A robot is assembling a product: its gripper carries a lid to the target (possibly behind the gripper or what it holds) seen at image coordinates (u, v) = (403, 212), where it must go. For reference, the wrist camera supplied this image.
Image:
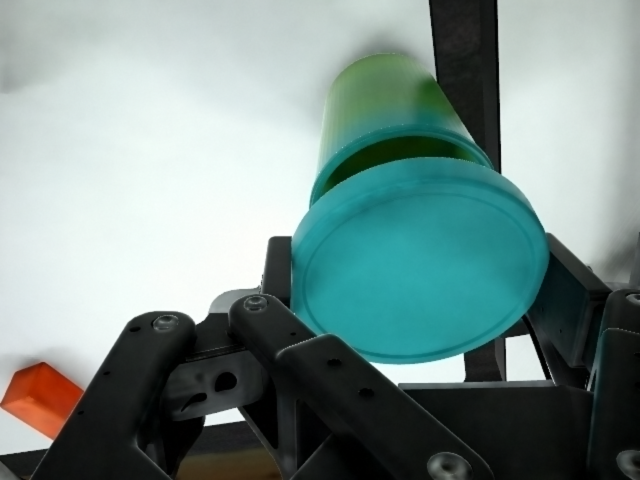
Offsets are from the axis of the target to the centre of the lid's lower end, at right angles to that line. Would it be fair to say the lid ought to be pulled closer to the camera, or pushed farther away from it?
pushed
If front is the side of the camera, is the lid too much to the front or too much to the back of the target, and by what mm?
Too much to the front, 10.5 mm.
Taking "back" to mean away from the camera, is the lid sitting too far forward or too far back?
too far forward
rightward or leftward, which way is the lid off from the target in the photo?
leftward
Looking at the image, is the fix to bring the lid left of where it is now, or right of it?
The fix is to bring it right.
